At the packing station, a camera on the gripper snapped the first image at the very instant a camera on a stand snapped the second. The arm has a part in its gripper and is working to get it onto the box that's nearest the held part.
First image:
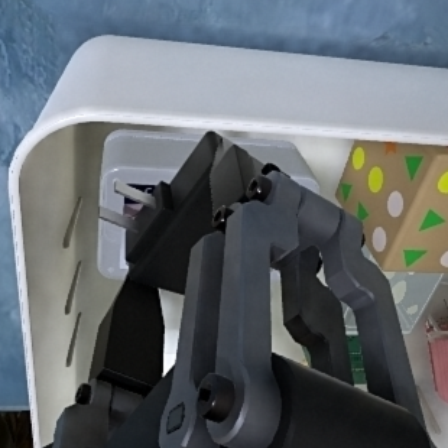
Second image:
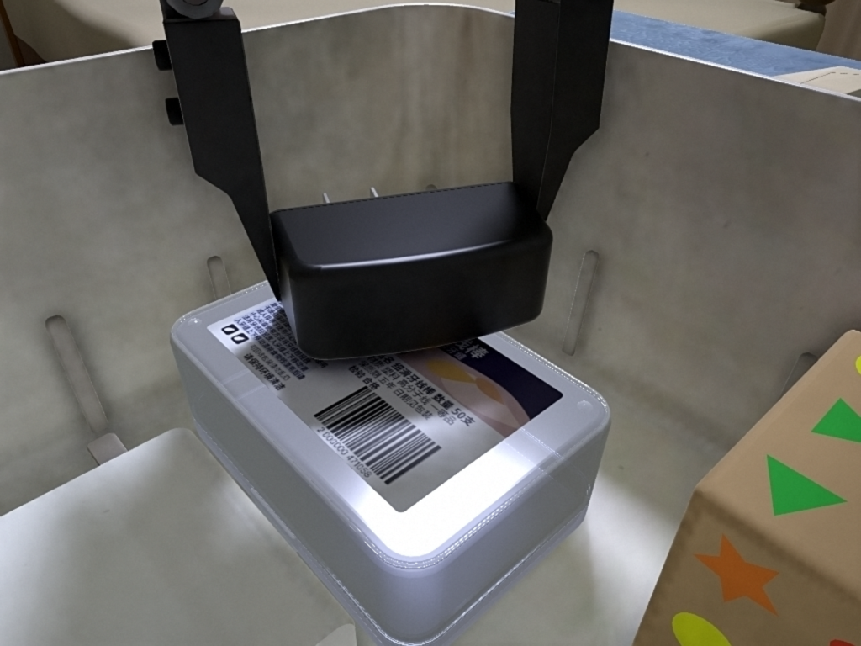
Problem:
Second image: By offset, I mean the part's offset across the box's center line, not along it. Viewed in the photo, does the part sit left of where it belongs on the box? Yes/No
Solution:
No
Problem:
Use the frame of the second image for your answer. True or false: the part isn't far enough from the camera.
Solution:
False
